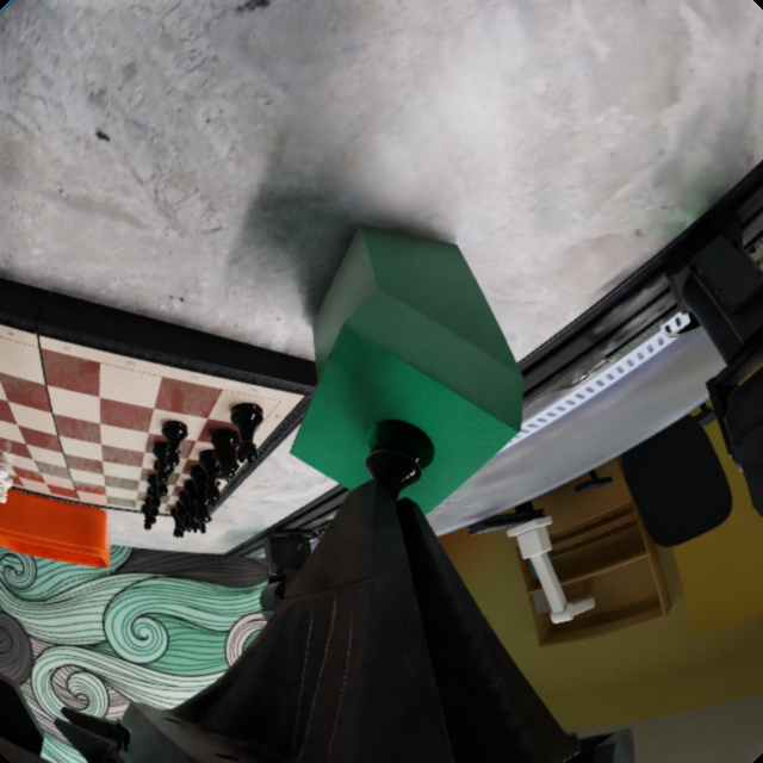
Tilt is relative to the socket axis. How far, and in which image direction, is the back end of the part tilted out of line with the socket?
7° to the right
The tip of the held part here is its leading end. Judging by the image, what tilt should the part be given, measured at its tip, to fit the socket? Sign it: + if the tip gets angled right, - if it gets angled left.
7°
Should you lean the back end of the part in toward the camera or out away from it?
toward
